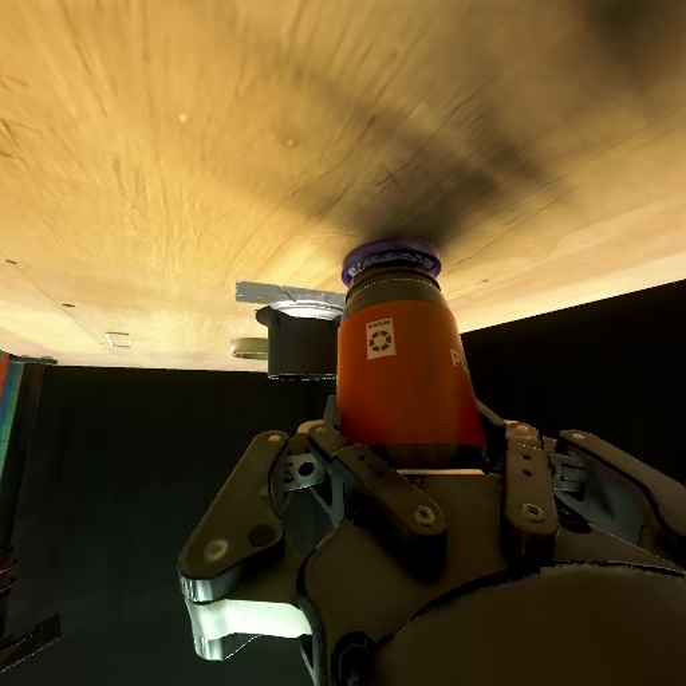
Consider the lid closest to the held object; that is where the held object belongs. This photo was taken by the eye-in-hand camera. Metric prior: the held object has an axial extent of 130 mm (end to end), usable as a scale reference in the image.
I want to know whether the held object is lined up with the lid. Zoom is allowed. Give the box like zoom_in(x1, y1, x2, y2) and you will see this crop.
zoom_in(220, 180, 560, 520)
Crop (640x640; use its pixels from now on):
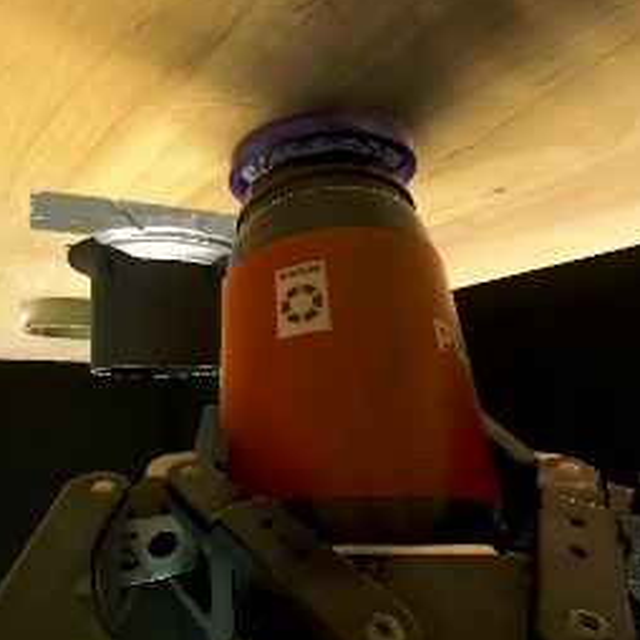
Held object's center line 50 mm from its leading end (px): (334,332)
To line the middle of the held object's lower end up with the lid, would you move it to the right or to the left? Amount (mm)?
Left, 0.1 mm
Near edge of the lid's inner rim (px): (316,139)
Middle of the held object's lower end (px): (321,208)
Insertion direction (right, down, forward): [-0.02, -0.98, 0.20]
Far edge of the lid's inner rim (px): (321,211)
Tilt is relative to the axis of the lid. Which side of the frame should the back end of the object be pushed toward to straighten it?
Left
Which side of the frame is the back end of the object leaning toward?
Right
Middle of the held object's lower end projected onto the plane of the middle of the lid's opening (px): (319,182)
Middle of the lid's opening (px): (319,181)
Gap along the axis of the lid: 10.0 mm
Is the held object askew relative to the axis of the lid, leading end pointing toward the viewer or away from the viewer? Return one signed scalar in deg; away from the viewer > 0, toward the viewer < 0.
17
